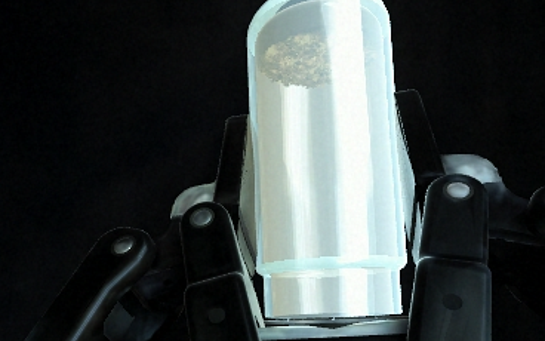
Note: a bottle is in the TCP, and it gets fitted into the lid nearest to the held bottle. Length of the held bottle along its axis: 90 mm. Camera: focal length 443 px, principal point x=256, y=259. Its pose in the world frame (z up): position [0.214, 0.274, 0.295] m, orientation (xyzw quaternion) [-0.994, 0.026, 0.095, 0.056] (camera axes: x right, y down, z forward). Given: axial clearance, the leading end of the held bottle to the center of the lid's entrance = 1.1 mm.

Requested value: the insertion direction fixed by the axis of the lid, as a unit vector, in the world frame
[0.00, -1.00, 0.01]

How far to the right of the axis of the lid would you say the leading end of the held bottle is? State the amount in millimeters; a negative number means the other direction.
-1.9

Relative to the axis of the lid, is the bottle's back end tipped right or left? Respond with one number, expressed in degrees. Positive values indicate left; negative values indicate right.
0

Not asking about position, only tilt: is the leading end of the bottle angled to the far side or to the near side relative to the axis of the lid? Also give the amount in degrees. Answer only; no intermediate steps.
2° to the far side

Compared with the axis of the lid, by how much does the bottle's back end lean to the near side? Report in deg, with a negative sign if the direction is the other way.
2

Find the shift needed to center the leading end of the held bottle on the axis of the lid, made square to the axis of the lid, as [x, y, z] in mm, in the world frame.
[1.9, 0.0, 1.6]

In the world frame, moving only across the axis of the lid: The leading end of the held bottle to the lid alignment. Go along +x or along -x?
+x

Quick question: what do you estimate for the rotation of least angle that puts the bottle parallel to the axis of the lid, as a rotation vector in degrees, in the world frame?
[-2, 0, 0]

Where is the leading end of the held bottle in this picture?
x=331, y=315

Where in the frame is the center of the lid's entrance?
x=338, y=318

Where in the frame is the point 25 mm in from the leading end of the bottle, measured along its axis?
x=326, y=229

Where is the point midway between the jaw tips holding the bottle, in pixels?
x=320, y=128

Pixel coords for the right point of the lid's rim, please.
x=413, y=316

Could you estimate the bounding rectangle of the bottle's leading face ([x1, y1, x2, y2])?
[265, 311, 401, 319]

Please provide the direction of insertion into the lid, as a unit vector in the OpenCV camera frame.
[0.04, 0.99, -0.12]

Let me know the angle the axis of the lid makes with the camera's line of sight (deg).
89

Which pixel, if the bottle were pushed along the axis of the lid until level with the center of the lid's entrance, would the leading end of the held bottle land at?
x=332, y=319

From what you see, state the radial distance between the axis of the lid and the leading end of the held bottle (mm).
2.5
